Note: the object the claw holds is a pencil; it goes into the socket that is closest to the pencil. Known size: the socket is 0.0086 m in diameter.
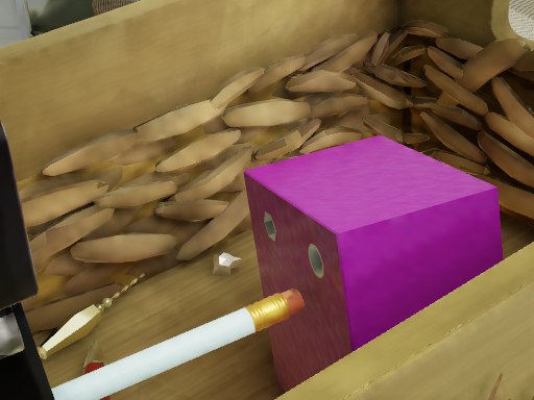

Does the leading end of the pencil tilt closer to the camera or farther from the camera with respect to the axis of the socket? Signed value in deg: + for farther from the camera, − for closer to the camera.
1
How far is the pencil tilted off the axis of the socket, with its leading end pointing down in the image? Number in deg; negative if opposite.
-6
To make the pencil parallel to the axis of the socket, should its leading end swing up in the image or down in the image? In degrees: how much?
Down, 6 degrees
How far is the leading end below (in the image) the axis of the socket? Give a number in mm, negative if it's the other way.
8.7
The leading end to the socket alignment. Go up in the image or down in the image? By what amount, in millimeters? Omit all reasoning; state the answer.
Up, 8.7 mm
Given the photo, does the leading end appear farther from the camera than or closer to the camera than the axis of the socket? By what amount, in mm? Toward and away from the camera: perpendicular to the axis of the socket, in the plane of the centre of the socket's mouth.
Farther, 4.9 mm
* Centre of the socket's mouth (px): x=315, y=260
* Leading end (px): x=299, y=298
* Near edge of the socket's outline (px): x=320, y=259
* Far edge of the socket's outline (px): x=311, y=262
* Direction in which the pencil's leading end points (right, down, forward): [0.88, -0.34, 0.33]
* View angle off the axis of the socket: 70 degrees
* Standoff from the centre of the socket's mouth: 6.2 mm
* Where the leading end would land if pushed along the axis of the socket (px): x=319, y=292
